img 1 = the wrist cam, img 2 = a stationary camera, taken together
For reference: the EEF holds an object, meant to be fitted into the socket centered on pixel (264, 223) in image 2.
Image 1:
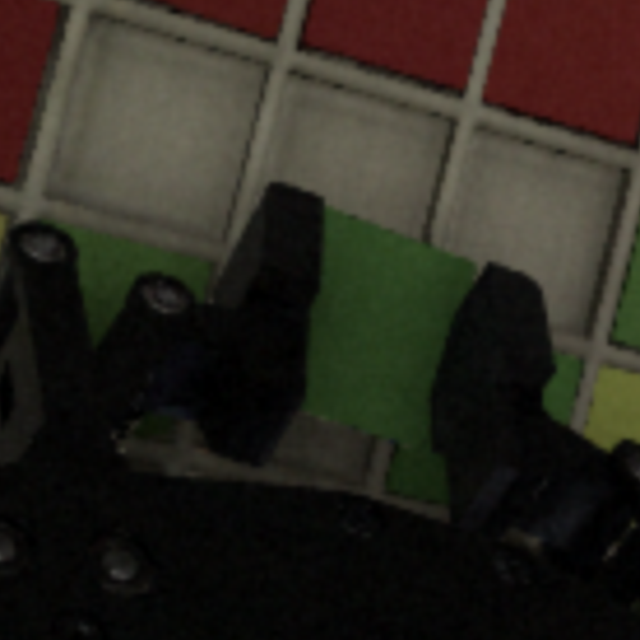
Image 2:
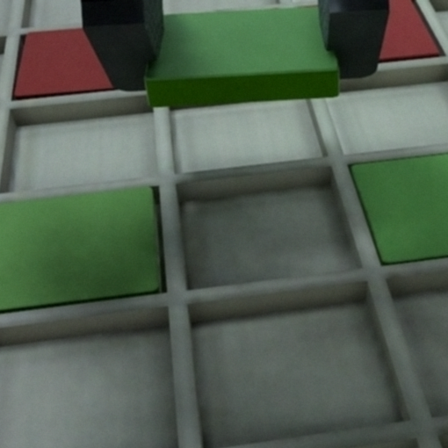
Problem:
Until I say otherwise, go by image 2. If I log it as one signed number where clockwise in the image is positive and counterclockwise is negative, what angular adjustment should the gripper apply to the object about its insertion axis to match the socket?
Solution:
-5°
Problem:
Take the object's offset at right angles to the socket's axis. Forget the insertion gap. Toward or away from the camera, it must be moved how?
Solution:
Toward the camera
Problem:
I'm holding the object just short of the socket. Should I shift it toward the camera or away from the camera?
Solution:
I should shift it toward the camera.
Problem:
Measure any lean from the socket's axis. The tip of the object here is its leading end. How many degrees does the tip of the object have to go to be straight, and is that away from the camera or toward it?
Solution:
7°, away from the camera
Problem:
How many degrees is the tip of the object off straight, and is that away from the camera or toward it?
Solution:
7°, toward the camera
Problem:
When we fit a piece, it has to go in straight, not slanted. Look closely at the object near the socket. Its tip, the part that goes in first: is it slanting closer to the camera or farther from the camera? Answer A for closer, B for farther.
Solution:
A
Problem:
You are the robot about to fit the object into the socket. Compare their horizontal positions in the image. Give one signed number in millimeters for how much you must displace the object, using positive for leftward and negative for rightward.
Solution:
-1 mm
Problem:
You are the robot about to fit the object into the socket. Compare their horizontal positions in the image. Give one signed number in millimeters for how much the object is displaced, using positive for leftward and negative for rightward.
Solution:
+1 mm
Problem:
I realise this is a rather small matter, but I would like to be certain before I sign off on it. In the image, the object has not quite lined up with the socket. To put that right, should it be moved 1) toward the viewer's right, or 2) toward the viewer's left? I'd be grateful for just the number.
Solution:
1
